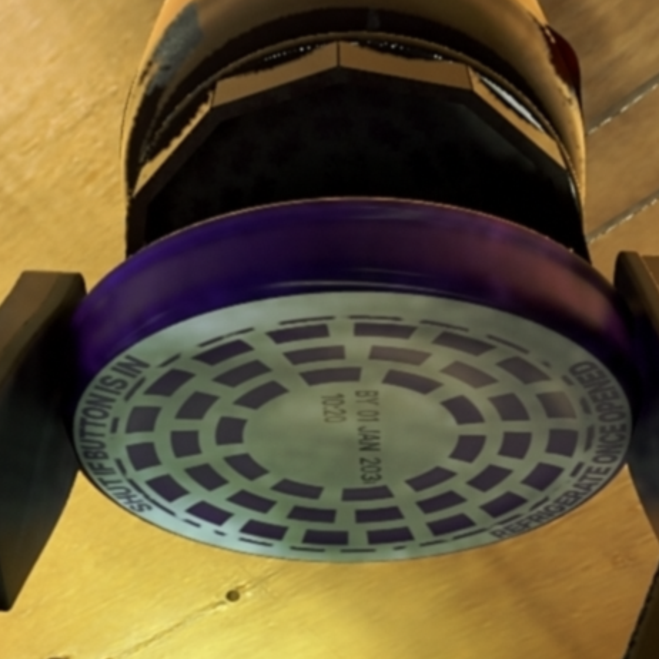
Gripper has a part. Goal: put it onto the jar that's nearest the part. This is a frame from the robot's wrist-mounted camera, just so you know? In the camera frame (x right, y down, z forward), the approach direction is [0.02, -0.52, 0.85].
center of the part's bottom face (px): [349, 380]
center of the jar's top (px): [355, 291]
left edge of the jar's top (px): [118, 295]
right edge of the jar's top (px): [594, 286]
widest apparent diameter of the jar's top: 470 px
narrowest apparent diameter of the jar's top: 397 px
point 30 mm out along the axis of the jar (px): [359, 443]
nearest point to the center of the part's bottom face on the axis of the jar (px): [356, 354]
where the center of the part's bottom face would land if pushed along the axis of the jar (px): [348, 316]
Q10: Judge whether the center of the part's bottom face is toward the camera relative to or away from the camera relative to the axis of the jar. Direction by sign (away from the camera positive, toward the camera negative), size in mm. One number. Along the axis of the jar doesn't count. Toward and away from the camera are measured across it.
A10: 3.8
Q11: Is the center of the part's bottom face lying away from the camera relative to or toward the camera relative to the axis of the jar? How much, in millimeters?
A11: away, 3.8 mm
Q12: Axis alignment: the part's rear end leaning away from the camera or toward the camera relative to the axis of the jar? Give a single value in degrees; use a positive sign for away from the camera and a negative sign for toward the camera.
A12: 22
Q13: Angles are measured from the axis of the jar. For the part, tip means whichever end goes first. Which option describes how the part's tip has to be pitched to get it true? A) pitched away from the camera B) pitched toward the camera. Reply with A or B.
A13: A
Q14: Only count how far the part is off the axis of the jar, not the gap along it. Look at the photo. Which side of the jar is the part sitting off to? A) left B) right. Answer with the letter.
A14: A
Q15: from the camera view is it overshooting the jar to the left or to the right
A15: to the left
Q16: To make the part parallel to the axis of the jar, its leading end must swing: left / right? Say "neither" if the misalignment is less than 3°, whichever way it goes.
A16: neither
